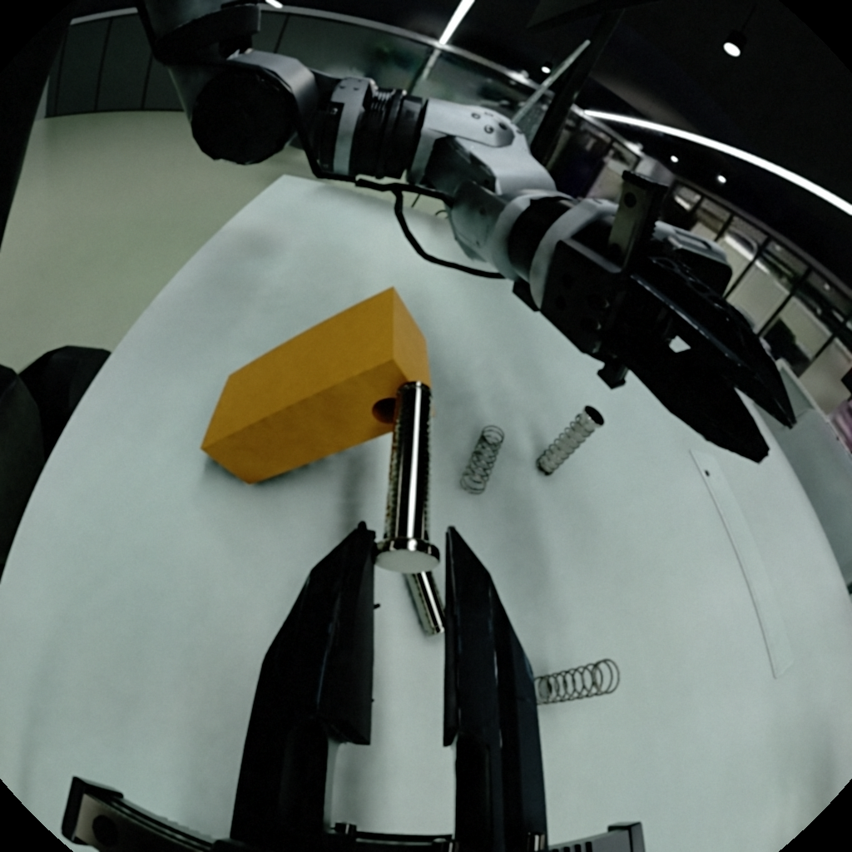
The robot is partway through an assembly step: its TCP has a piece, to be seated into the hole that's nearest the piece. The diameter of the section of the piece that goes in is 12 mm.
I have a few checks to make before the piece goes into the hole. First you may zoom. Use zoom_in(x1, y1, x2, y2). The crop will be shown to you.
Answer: zoom_in(290, 300, 510, 520)
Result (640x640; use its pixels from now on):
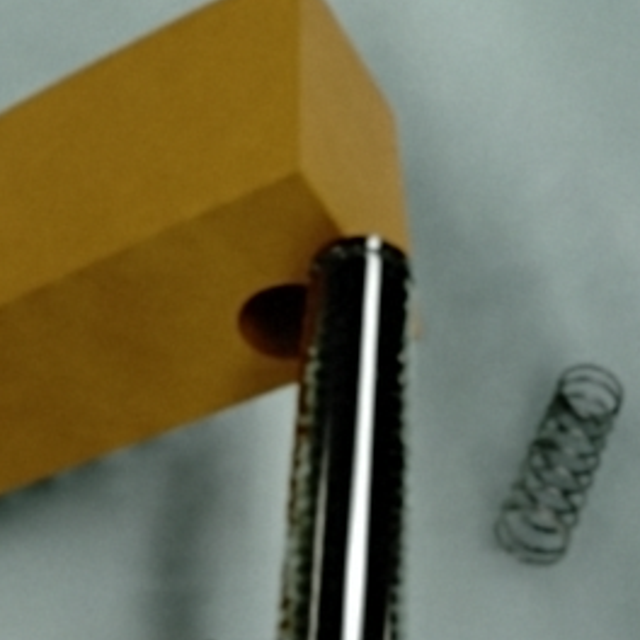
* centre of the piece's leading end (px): (362, 270)
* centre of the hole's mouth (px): (291, 323)
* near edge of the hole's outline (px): (288, 284)
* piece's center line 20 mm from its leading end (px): (354, 407)
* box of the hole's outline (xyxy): [236, 284, 345, 359]
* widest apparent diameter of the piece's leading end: 105 px
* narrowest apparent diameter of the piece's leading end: 75 px
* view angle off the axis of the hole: 46 deg
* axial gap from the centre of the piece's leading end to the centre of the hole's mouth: 5.9 mm
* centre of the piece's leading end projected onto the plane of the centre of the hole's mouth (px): (359, 235)
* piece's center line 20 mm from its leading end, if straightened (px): (370, 406)

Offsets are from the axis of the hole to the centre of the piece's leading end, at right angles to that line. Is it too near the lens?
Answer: Yes

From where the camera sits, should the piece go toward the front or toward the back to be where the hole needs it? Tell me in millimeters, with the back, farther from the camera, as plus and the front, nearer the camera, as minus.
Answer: +14.6 mm

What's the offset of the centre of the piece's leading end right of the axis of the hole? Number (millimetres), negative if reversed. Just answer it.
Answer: 8.7
